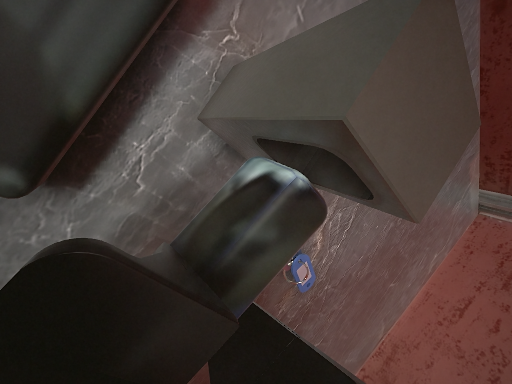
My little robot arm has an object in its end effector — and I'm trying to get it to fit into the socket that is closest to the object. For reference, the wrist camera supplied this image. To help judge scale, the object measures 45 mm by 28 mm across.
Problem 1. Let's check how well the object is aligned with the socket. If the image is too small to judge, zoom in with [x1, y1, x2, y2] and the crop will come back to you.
[110, 84, 410, 384]
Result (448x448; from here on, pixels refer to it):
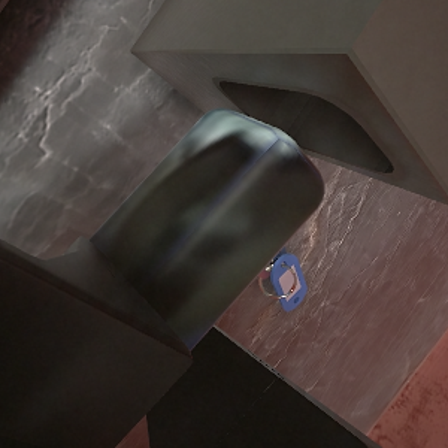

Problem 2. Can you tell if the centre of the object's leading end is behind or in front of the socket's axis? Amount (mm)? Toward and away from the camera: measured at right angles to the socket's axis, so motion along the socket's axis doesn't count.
Behind, 8.9 mm

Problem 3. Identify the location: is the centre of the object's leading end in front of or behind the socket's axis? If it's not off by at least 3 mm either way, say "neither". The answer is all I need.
Behind

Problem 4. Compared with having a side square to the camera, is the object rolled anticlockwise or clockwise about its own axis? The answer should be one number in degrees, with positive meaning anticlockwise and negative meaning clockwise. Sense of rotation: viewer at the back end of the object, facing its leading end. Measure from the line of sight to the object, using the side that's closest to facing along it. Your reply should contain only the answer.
-32

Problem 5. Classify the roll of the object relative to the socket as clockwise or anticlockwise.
Anticlockwise

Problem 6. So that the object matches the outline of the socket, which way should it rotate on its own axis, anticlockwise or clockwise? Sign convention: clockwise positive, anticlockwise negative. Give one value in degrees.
4

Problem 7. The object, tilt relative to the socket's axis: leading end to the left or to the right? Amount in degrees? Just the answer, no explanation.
Right, 9°

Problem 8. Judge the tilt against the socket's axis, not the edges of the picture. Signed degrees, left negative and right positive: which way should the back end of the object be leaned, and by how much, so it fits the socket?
+9°

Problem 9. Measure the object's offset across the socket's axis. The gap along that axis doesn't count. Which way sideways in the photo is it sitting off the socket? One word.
left

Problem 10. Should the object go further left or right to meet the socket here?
right

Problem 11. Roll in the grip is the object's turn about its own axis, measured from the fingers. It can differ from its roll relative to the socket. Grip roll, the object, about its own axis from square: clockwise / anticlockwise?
Clockwise

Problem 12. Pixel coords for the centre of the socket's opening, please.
[294, 123]

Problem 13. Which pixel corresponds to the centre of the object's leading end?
[272, 137]

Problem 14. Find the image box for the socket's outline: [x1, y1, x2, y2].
[219, 81, 392, 172]

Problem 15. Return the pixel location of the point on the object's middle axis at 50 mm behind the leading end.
[154, 266]

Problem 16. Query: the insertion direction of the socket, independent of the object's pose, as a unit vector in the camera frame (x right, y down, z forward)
[0.56, -0.83, 0.05]

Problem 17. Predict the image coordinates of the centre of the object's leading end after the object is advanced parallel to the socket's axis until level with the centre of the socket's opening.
[280, 124]

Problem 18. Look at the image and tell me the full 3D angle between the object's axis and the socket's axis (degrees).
9°
